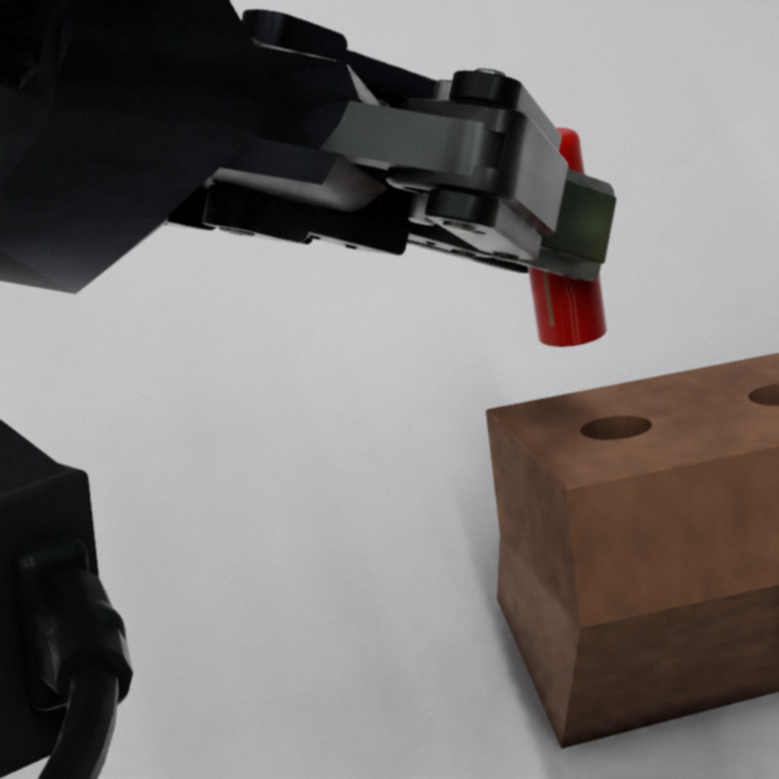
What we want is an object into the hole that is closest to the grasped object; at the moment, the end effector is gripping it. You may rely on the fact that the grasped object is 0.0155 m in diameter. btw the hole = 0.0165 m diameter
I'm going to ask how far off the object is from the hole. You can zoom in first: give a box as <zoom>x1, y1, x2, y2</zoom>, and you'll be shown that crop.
<zoom>400, 240, 720, 560</zoom>
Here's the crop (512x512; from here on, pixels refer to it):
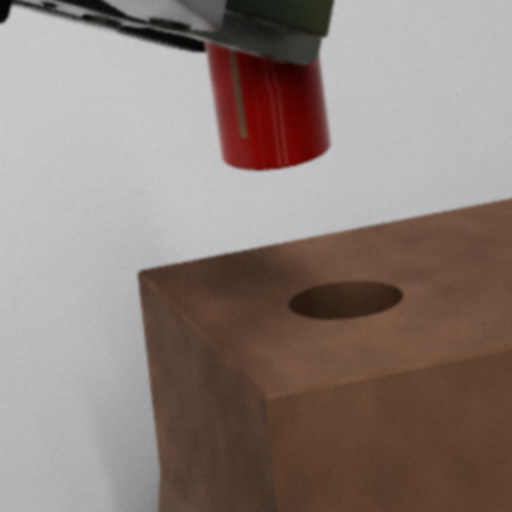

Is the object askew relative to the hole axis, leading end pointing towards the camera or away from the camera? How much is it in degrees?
Away, 3°

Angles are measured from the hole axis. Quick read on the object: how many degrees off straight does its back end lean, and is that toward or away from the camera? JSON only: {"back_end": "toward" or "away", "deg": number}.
{"back_end": "toward", "deg": 3}

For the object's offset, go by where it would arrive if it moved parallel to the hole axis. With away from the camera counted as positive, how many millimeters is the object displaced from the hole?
-7.6 mm

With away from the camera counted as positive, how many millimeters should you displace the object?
7.6 mm

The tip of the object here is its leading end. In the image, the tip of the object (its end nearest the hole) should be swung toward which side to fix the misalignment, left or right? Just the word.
left

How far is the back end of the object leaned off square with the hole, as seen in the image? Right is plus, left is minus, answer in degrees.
-2°
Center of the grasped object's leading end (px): [276, 151]
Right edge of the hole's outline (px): [403, 294]
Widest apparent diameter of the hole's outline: 115 px
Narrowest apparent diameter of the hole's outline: 37 px
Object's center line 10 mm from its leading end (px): [267, 84]
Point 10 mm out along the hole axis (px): [339, 234]
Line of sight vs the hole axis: 71°
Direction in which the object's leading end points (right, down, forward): [0.17, 0.93, 0.33]
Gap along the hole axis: 2.52 cm
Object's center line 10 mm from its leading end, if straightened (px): [269, 82]
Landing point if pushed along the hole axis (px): [293, 322]
